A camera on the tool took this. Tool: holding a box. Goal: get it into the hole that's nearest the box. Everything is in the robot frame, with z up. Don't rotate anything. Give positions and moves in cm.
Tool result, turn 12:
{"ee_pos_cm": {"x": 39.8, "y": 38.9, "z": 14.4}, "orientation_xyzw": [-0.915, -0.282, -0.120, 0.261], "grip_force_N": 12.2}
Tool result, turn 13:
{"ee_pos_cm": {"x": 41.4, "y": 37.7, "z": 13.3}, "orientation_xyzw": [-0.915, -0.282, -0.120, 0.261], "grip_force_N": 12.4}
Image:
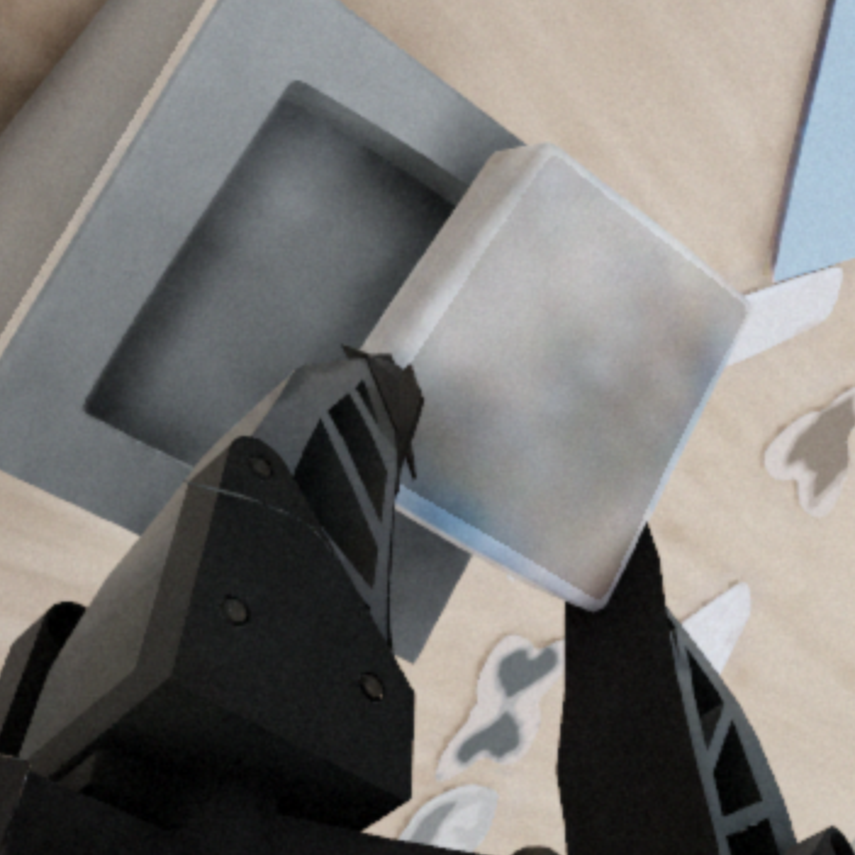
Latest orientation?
[-0.915, -0.282, -0.120, 0.261]

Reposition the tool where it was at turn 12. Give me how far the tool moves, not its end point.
{"x": -1.6, "y": 1.2, "z": 1.1}

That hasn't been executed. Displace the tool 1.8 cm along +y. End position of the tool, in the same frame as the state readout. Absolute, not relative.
{"x": 41.4, "y": 39.5, "z": 13.3}
